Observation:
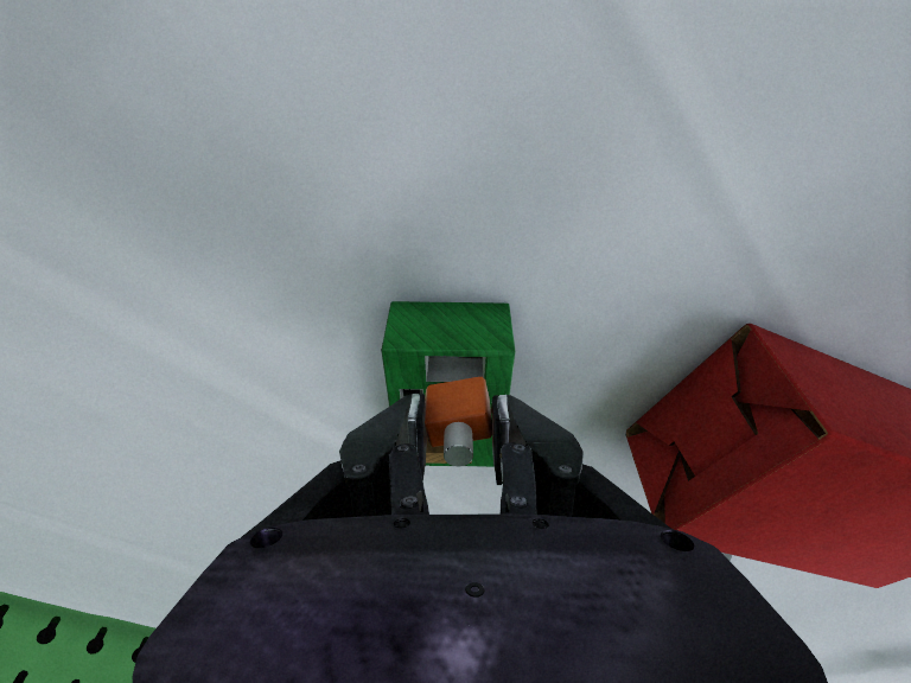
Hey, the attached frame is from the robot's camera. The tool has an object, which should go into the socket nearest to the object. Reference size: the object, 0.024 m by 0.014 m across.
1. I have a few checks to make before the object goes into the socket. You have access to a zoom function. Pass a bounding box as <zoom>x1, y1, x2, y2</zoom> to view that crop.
<zoom>340, 310, 570, 540</zoom>
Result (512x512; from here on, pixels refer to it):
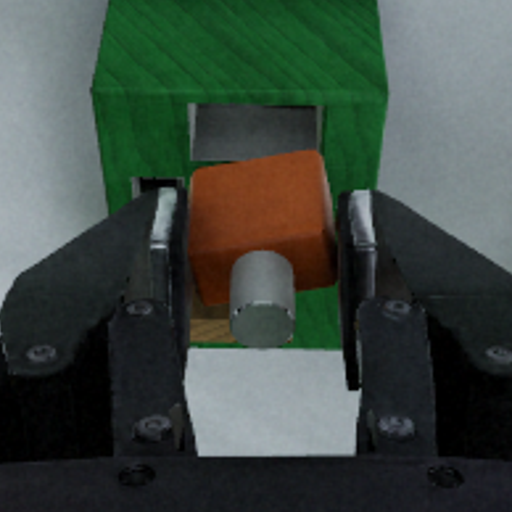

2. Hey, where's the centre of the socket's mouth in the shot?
[255, 136]

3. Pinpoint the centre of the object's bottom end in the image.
[261, 183]

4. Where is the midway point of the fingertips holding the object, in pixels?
[262, 258]

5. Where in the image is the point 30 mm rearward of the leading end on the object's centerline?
[262, 299]

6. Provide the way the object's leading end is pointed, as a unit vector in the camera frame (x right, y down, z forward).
[0.00, -0.50, 0.87]

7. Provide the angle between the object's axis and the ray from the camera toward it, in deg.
37°

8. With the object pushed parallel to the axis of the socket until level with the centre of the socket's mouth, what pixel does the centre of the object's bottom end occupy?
[262, 122]

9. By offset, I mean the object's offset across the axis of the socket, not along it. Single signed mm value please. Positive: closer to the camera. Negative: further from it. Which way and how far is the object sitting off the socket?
4.0

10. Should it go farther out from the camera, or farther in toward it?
Farther out from the camera, 4.0 mm.

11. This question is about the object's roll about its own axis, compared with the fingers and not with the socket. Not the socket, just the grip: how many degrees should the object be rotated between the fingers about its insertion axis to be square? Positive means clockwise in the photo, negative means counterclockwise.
12°

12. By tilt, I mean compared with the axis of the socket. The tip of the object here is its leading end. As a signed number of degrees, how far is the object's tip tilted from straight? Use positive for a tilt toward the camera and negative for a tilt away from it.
-12°

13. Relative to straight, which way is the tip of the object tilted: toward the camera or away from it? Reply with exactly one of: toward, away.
away

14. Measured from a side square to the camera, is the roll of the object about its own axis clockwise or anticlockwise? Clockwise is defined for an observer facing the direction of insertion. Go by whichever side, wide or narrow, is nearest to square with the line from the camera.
anticlockwise

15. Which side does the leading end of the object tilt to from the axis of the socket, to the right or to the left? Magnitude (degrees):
left, 1°

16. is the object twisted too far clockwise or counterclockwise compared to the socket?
counterclockwise
